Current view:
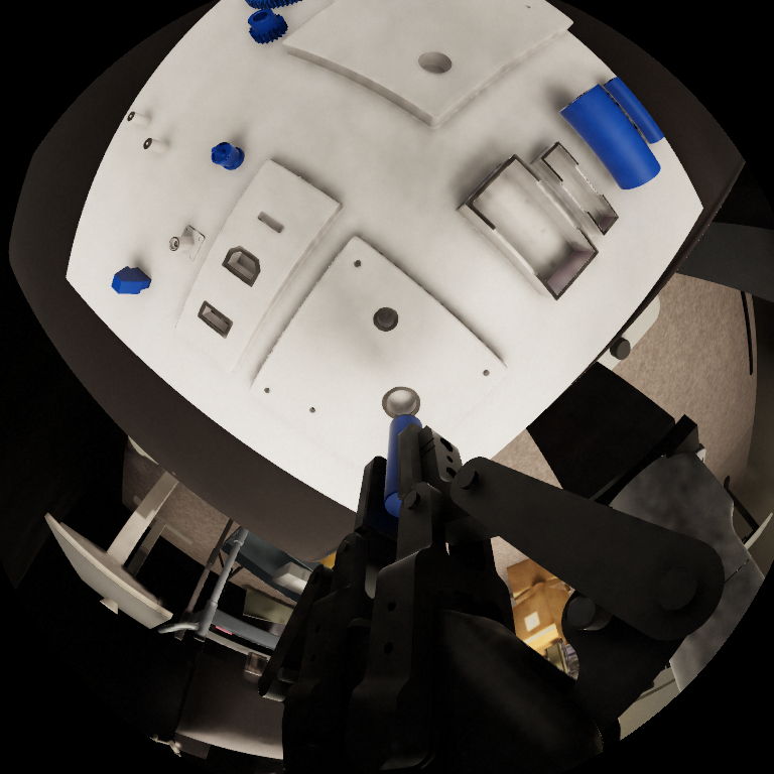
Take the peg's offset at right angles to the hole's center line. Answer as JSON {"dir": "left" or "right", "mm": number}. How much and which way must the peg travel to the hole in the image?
{"dir": "left", "mm": 1.7}

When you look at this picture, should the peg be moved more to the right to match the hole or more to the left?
left

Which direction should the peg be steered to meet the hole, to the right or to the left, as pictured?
It should be steered to the left.

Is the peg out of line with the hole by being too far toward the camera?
Yes

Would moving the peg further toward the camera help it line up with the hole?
No

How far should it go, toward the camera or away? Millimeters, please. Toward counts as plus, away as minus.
-2.3 mm
